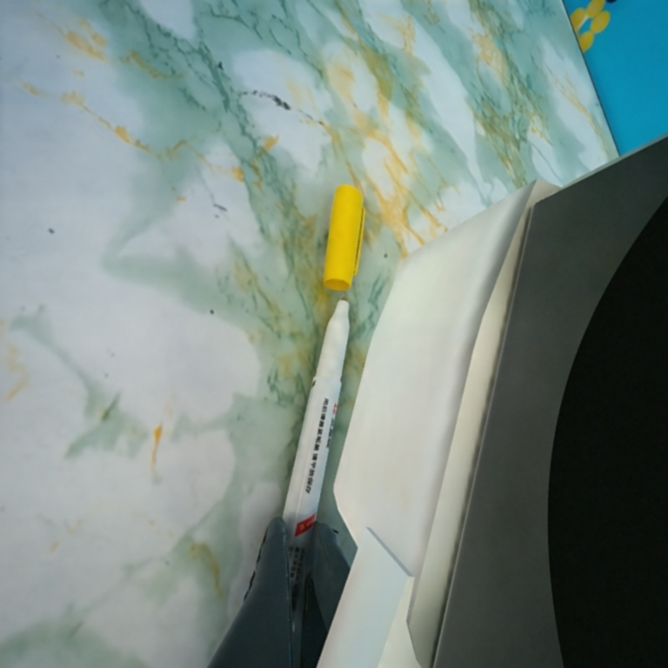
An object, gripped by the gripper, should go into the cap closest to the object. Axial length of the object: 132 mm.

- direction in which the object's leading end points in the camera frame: [0.19, -0.93, 0.32]

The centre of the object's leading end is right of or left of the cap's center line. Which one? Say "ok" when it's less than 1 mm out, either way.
right

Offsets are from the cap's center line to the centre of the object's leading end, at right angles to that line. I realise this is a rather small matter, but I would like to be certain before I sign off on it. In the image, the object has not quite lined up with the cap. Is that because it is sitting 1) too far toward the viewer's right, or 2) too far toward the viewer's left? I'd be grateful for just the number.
1
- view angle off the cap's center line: 65°
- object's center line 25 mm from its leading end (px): [331, 359]
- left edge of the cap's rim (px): [324, 283]
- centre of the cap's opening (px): [337, 284]
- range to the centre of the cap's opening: 15.4 cm
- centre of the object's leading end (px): [344, 296]
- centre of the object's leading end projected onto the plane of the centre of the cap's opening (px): [346, 285]
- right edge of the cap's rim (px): [349, 286]
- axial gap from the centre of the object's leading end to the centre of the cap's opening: 5 mm

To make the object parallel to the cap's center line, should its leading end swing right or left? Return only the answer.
left

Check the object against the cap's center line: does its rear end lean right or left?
left
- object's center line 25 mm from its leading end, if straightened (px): [336, 360]

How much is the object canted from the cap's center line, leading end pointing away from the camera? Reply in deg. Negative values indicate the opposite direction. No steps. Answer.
0
